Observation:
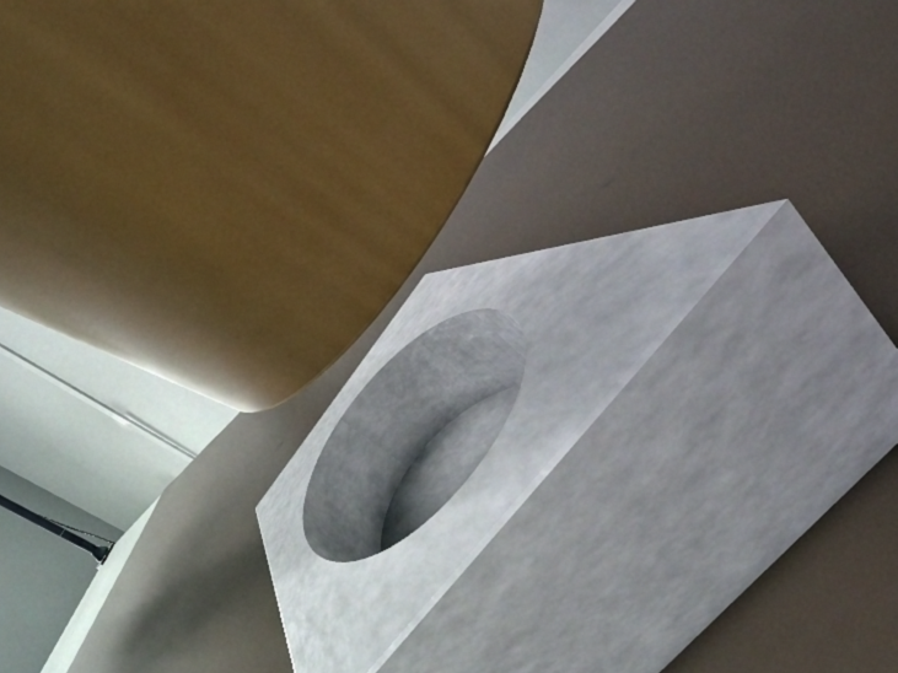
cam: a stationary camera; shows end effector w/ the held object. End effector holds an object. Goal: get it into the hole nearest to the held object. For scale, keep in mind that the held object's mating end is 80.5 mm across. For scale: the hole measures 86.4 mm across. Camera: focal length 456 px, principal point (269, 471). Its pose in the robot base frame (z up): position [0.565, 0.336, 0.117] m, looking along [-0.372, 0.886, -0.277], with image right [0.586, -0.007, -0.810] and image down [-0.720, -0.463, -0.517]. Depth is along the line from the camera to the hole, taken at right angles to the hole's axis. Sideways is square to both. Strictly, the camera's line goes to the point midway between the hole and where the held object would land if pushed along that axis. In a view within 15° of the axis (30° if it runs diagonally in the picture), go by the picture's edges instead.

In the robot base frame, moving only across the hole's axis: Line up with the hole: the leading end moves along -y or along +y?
+y
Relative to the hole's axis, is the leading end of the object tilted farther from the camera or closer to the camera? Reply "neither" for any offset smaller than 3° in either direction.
farther
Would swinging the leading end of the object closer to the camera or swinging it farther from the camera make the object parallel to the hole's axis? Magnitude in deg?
closer, 12°
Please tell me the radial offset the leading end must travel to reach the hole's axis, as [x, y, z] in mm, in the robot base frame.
[-30.4, 30.4, 0.0]
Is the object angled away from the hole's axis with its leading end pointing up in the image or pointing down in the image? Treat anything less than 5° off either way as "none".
up
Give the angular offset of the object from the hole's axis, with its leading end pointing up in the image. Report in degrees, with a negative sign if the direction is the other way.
6
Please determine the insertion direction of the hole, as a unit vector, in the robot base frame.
[0.00, 0.00, -1.00]
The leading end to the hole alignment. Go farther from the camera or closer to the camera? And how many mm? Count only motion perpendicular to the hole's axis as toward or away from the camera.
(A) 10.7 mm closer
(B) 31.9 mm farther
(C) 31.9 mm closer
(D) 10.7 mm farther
B
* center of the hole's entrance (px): (390, 431)
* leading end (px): (328, 211)
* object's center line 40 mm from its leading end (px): (112, 56)
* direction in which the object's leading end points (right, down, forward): [0.85, 0.33, 0.42]
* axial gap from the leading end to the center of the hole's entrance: 53.7 mm
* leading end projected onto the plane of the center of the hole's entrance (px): (522, 380)
